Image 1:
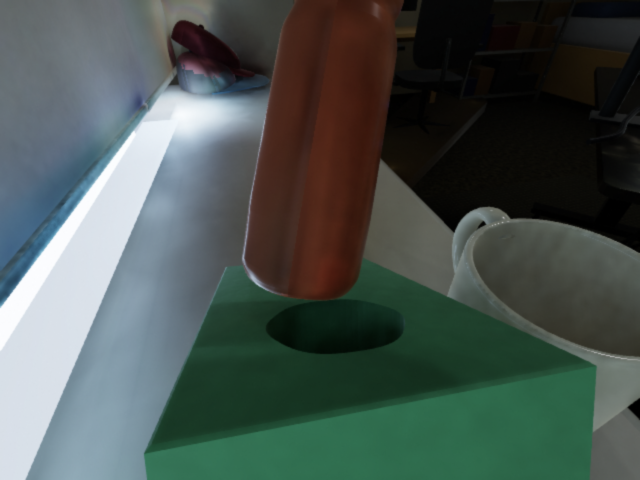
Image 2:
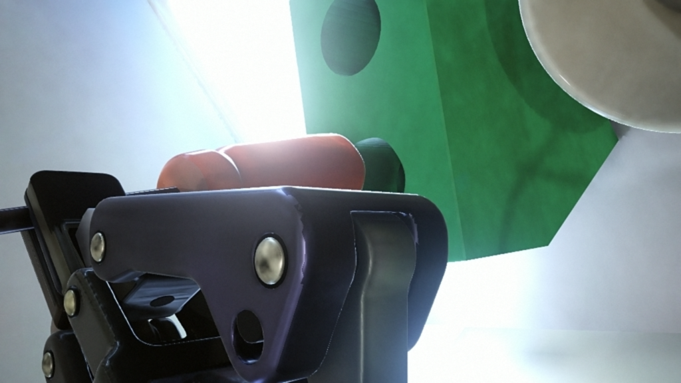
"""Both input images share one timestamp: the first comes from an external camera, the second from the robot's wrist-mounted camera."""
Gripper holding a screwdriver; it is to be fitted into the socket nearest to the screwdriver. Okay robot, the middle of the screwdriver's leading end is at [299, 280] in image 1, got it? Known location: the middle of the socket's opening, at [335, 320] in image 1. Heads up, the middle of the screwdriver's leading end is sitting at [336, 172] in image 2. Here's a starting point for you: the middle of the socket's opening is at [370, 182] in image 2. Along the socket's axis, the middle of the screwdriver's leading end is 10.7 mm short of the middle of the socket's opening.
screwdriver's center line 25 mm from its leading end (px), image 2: [299, 177]
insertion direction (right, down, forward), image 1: [0.05, 0.99, 0.12]

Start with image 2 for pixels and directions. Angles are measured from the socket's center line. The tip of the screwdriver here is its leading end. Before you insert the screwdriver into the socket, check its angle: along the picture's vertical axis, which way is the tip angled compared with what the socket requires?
Up

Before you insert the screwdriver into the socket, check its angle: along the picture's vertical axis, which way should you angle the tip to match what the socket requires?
Down

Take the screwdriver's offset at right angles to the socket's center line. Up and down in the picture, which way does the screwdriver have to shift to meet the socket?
Down
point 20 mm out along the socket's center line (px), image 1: [332, 249]
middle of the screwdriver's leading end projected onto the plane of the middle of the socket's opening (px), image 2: [354, 172]
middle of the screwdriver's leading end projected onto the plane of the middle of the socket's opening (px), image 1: [301, 316]

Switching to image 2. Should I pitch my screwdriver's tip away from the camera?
No.

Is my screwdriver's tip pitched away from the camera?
Yes.
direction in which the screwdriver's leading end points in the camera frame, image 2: [0.55, -0.11, 0.82]
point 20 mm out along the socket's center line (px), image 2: [335, 183]

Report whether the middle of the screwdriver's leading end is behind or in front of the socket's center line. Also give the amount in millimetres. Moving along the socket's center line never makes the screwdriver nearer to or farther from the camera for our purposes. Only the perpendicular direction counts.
10 mm behind

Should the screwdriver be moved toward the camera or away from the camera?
toward the camera
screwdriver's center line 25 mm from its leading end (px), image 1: [314, 193]

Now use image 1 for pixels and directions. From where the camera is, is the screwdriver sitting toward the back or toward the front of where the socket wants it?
back
